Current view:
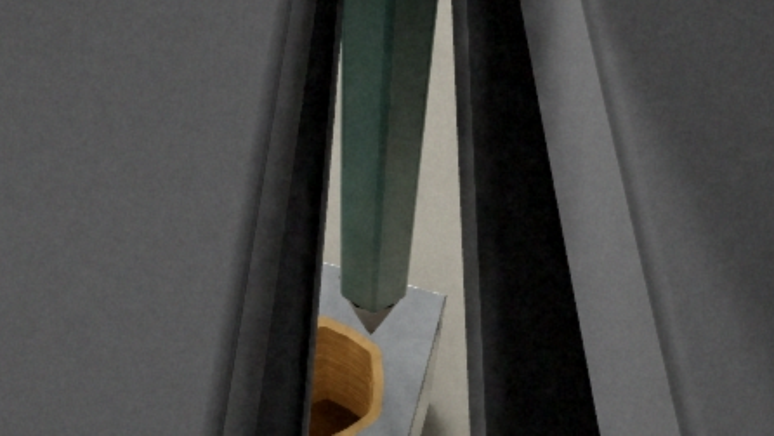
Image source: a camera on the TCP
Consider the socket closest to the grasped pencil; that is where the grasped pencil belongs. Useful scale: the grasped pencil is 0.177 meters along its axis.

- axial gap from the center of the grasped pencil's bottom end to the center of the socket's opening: 4.3 mm
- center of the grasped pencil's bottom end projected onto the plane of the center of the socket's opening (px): (370, 344)

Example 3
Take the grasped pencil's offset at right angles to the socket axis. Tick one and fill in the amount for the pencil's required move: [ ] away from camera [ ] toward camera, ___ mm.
Toward camera, 4.2 mm

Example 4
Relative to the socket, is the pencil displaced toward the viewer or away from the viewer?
Away from the viewer
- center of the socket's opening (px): (321, 382)
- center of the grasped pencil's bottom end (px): (370, 332)
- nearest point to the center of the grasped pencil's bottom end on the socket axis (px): (320, 371)
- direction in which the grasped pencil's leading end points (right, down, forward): [-0.04, 0.51, 0.86]
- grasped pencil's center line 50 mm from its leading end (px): (380, 150)
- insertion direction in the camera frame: [-0.04, 0.50, 0.86]

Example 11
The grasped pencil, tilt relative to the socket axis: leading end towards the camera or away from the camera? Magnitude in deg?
towards, 1 degree
